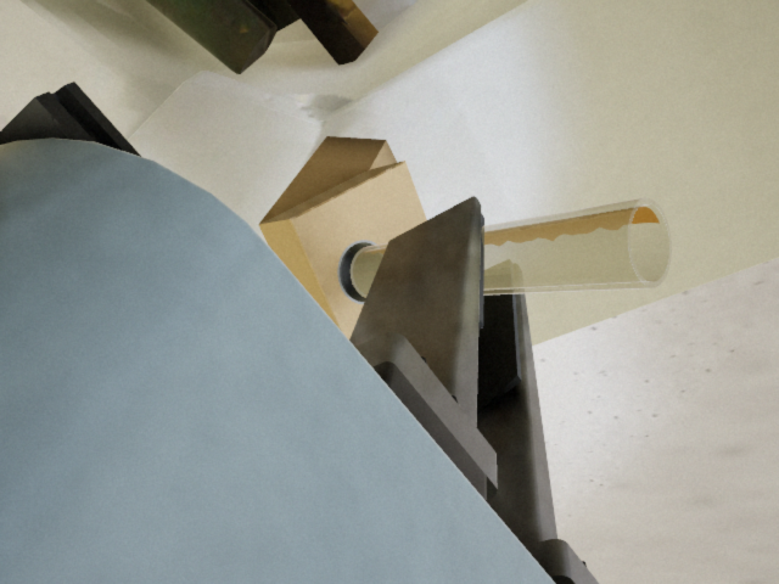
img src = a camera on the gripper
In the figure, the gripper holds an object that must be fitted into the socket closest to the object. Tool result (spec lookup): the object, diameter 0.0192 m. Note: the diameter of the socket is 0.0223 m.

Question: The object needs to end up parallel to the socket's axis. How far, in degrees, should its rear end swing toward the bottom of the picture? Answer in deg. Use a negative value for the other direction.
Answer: 3
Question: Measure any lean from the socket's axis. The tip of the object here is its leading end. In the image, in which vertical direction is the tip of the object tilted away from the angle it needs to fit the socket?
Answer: Down
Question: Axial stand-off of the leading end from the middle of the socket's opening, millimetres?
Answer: 9 mm
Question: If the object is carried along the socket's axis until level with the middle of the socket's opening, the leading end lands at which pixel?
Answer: [357, 272]
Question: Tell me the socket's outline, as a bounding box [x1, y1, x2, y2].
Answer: [339, 242, 388, 302]
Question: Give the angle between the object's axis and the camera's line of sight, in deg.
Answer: 36 deg
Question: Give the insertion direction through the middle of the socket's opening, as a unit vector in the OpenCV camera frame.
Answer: [-0.62, -0.03, 0.79]
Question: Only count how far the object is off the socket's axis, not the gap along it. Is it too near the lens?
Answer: Yes
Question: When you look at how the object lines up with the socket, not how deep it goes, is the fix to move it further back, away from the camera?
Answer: Yes
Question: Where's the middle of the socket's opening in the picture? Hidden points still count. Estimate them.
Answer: [364, 272]
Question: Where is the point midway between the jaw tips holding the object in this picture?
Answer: [455, 257]
